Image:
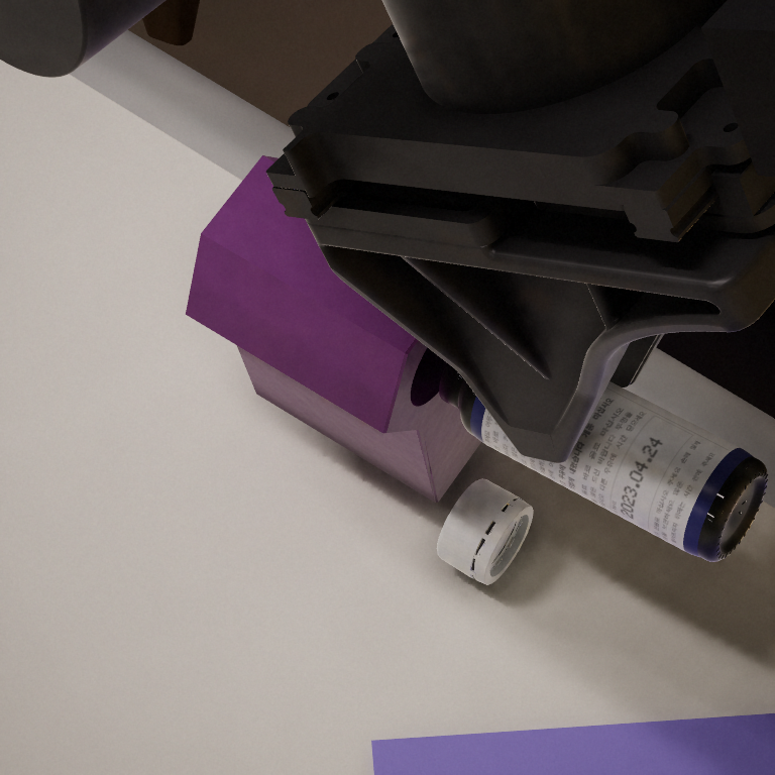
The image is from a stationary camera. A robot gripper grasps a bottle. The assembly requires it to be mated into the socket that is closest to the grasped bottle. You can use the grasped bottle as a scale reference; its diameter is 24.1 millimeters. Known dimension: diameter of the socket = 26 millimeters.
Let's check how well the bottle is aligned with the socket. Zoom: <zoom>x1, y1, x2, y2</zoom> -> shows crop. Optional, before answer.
<zoom>295, 200, 775, 680</zoom>
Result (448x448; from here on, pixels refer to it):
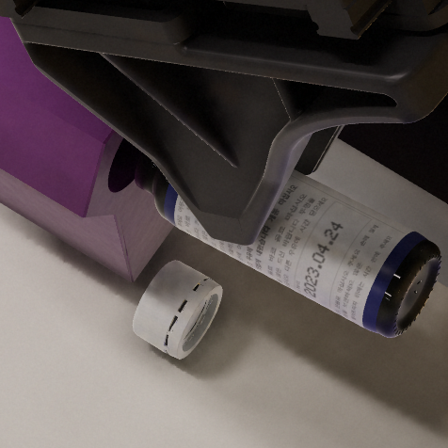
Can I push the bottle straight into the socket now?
No. Tilt the bottle's back end 3° down in the image and 6° away from the camera, pivoting on its leading end. Move the bottle 0.9 mm up in the image and 2.2 mm towards the camera. Then slide it straight in.
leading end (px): (154, 156)
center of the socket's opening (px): (140, 143)
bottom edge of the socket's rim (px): (111, 192)
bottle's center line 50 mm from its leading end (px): (338, 252)
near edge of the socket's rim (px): (125, 134)
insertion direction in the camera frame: [-0.82, -0.49, 0.31]
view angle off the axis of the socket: 73°
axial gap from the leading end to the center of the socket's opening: 4.0 mm
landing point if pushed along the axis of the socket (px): (140, 148)
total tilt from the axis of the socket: 6°
